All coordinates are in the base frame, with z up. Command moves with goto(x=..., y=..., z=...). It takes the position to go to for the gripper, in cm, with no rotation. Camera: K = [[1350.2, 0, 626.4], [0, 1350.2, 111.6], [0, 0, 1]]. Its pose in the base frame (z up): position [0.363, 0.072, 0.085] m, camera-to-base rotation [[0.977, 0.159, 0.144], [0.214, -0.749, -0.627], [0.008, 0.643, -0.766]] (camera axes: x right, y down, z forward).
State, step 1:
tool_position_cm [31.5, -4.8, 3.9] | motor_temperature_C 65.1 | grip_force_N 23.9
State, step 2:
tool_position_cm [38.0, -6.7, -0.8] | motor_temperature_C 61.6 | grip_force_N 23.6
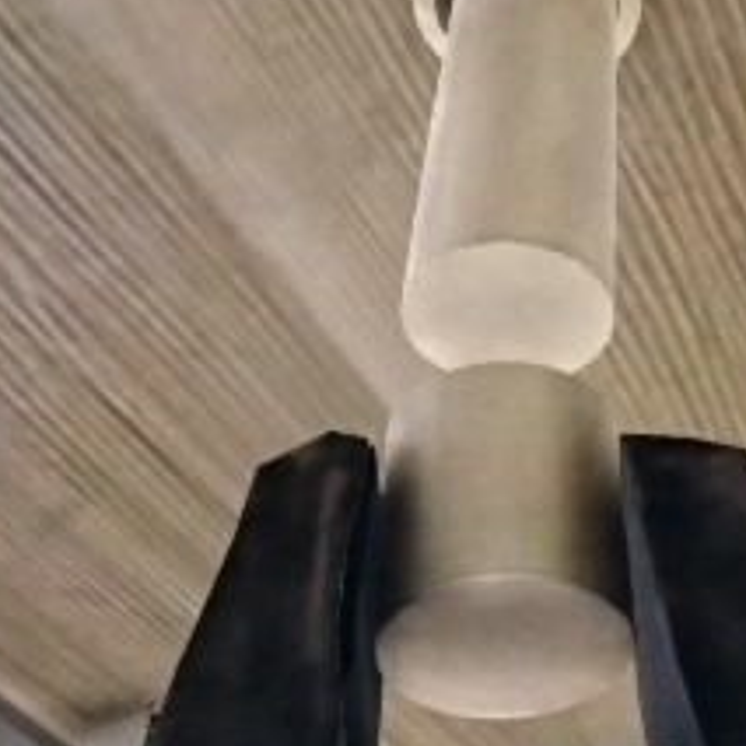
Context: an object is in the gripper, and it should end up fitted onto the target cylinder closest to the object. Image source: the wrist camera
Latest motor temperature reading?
61.6 C
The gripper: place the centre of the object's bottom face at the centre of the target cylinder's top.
goto(x=37.9, y=-6.5, z=-2.6)
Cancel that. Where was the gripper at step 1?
[31.5, -4.8, 3.9]
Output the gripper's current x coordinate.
38.0 cm
